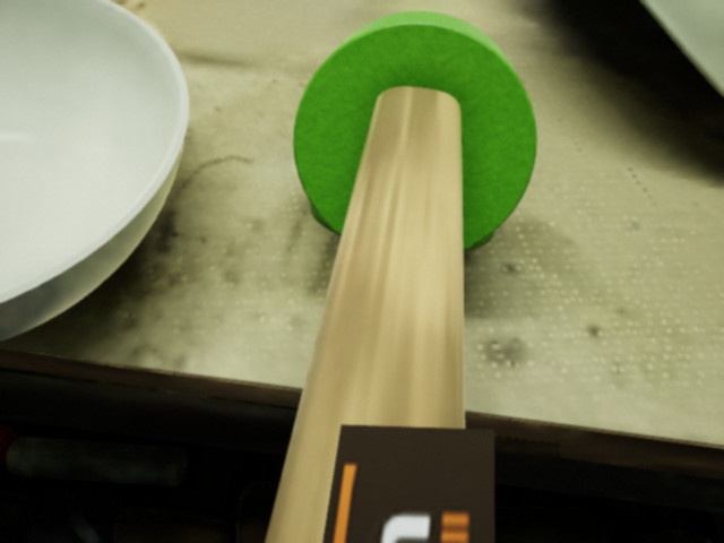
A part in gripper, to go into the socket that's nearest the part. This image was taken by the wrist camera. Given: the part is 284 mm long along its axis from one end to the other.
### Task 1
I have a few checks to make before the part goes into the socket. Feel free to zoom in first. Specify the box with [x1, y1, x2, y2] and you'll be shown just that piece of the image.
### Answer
[310, 0, 610, 300]
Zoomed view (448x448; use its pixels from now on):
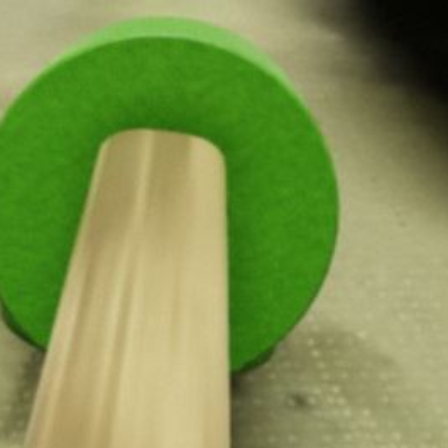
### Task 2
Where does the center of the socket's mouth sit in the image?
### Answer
[154, 223]
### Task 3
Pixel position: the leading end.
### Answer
[159, 175]
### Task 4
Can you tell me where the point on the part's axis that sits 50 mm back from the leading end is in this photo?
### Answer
[142, 315]
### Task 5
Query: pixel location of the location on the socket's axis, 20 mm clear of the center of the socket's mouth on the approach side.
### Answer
[149, 256]
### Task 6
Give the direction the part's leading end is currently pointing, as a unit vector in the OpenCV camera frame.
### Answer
[0.11, -0.54, 0.83]
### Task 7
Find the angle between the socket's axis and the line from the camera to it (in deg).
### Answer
15.0°
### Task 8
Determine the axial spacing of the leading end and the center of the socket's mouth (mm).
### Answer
4.5 mm
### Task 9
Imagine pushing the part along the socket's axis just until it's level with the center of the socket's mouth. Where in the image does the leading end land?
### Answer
[160, 169]
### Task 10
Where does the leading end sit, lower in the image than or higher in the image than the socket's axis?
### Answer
Higher
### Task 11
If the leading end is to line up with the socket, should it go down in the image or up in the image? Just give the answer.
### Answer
Down
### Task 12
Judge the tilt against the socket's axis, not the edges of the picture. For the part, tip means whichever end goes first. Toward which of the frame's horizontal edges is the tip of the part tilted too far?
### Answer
Toward the top edge
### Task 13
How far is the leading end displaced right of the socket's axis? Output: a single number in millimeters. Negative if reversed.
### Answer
0.8
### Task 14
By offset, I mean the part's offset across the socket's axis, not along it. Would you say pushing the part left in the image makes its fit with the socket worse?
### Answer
No
